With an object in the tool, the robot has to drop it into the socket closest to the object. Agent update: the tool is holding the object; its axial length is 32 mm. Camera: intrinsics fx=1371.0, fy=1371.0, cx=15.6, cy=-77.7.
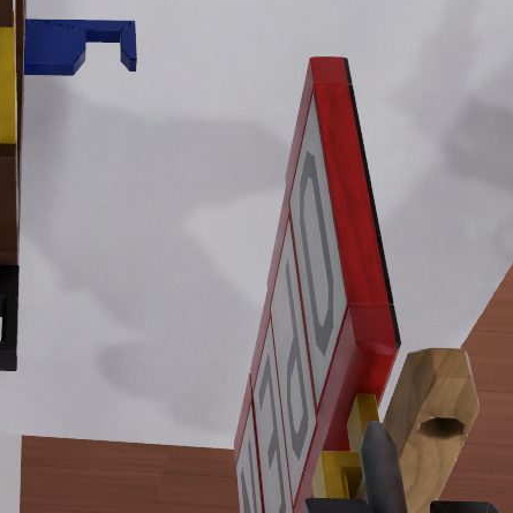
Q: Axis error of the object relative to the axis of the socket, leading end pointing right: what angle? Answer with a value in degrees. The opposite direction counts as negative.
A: 1
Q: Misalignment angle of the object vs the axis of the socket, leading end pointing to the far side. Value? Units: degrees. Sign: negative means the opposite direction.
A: -4
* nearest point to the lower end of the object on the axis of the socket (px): (443, 438)
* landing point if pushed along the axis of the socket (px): (372, 412)
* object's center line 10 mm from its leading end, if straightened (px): (385, 491)
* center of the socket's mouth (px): (440, 428)
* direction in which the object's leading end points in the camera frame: [0.02, -0.74, 0.67]
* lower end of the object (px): (374, 422)
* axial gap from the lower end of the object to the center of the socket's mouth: 2 mm
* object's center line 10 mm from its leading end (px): (384, 493)
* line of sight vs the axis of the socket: 65°
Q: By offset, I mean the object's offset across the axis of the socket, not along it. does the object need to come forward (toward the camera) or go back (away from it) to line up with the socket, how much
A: back, 7 mm
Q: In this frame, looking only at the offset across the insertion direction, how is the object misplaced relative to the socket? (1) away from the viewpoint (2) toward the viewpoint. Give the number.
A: 2
